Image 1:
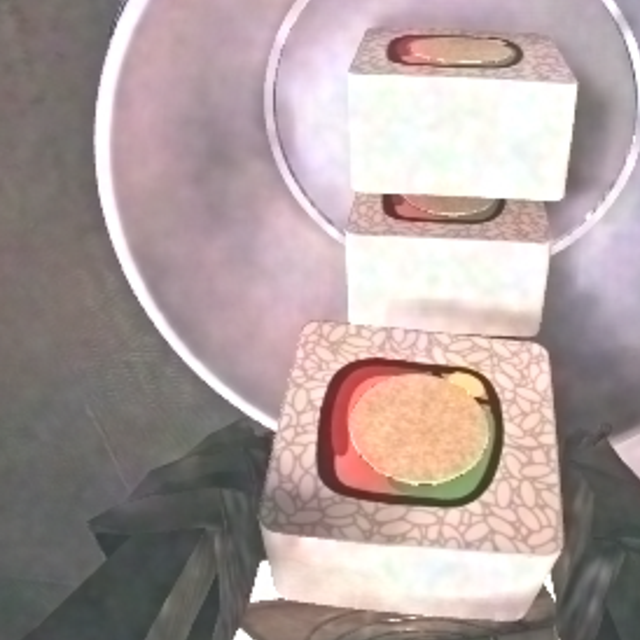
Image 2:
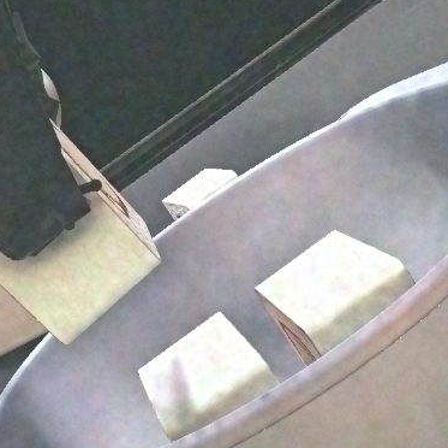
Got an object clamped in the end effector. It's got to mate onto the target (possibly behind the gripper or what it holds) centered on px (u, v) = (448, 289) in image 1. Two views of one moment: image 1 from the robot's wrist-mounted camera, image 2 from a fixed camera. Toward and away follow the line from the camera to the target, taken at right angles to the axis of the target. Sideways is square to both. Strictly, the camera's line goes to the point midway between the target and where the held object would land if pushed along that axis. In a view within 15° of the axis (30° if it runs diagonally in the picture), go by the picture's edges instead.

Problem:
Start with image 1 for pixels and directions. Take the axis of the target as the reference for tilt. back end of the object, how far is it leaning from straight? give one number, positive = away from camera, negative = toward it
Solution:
+7°

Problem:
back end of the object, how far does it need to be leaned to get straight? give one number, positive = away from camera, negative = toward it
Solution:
-7°

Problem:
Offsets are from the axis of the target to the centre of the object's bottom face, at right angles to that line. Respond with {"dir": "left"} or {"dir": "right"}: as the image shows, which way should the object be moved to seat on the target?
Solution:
{"dir": "right"}

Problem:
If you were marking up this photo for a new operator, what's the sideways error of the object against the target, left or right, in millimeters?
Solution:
Left, 3.6 mm

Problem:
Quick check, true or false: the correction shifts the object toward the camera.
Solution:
False
